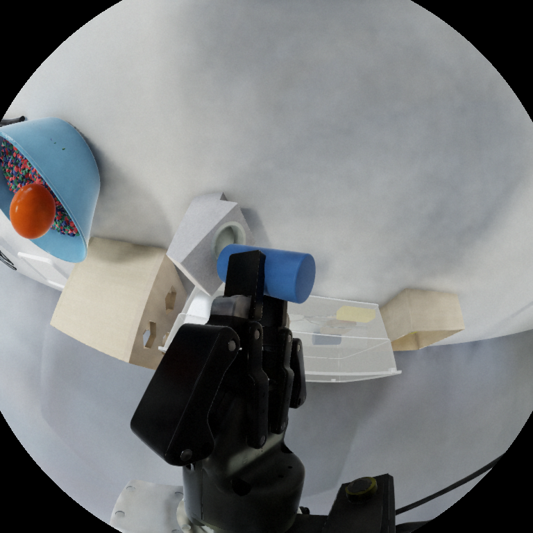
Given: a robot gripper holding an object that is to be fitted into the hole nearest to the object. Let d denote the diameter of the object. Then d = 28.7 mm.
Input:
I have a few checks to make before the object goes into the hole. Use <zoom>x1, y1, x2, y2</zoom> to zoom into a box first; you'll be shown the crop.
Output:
<zoom>180, 210, 330, 360</zoom>
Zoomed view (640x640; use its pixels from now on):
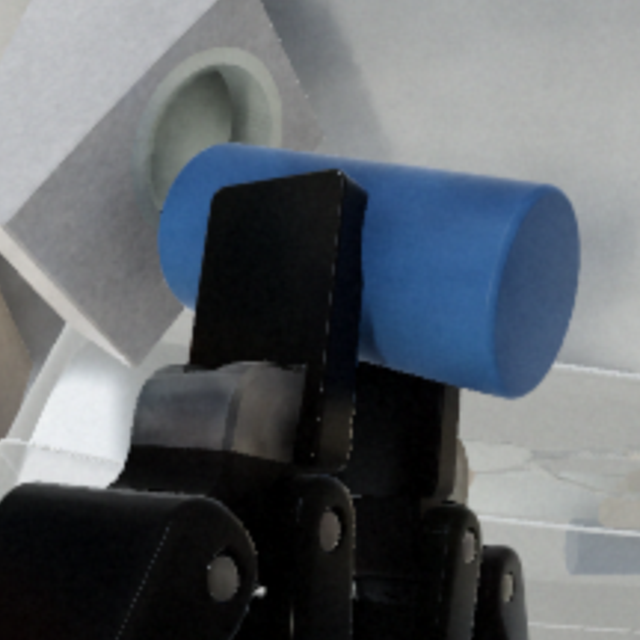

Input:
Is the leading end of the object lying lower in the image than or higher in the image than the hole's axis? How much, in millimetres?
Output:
12.3 mm lower

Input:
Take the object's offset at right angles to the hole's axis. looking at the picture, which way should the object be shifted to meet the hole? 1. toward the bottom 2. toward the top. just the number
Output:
2

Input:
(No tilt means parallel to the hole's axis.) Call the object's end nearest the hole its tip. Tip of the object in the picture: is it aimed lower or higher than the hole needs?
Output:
lower

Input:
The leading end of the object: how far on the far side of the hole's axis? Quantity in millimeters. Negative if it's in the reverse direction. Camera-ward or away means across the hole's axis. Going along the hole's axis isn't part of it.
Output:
-0.7
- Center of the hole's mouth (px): (212, 147)
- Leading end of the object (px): (218, 228)
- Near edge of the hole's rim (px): (154, 120)
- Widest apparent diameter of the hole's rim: 169 px
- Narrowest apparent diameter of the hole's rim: 118 px
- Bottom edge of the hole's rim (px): (179, 225)
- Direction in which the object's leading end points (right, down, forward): [-0.82, -0.15, 0.55]
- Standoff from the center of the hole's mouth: 9.4 mm
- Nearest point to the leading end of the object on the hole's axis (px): (249, 161)
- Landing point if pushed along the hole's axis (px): (182, 212)
